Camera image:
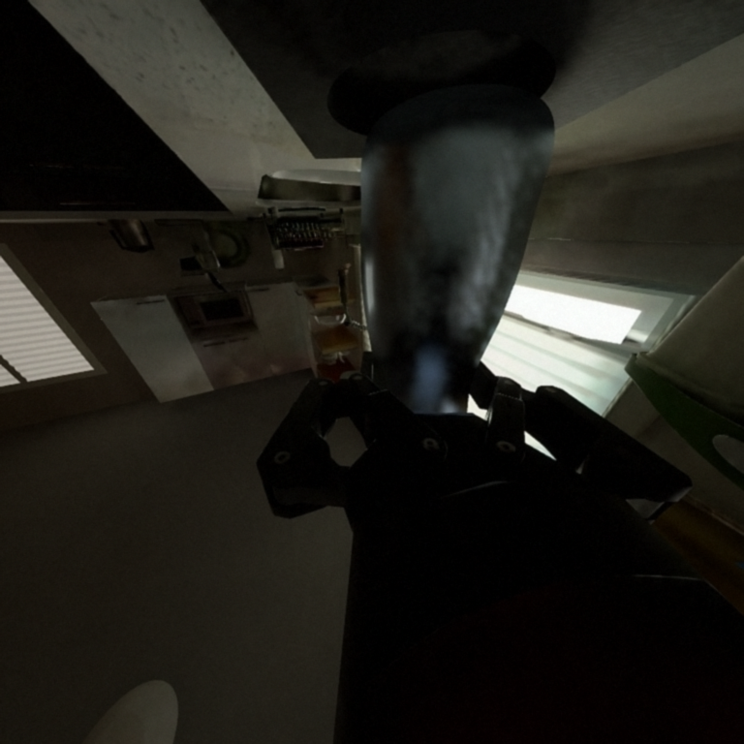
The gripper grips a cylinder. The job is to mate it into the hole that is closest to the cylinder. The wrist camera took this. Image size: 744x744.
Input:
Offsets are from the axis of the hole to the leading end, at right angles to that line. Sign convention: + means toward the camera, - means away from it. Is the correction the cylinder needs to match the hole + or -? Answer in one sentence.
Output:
The correction is +.
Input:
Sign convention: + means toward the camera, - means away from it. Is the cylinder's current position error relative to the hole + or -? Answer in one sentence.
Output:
The error is -.
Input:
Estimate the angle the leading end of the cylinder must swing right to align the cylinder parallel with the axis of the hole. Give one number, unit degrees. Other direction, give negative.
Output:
-1.0
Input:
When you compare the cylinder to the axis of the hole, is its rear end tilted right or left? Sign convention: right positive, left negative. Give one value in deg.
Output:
-1.0
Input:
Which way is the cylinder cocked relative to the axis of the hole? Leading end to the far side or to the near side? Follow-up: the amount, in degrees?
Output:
Far side, 5.9°
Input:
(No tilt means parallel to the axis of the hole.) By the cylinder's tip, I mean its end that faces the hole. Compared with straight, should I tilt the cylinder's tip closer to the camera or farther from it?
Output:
Closer to the camera.
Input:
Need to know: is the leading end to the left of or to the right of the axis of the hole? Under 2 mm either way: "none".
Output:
Right
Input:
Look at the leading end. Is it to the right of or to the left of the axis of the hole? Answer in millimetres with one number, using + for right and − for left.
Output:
10.0
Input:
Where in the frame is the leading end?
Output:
[451, 137]
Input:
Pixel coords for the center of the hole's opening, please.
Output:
[430, 106]
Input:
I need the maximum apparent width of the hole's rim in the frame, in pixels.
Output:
232 px
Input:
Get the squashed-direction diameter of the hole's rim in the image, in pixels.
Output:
104 px
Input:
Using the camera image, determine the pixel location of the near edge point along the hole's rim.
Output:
[430, 34]
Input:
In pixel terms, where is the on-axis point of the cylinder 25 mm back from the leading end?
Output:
[442, 205]
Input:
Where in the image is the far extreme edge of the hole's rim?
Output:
[430, 139]
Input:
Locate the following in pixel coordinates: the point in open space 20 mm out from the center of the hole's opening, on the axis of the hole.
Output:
[425, 171]
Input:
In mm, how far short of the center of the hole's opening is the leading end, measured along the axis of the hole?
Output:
7.2 mm
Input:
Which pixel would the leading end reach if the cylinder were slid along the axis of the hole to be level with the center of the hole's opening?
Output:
[454, 114]
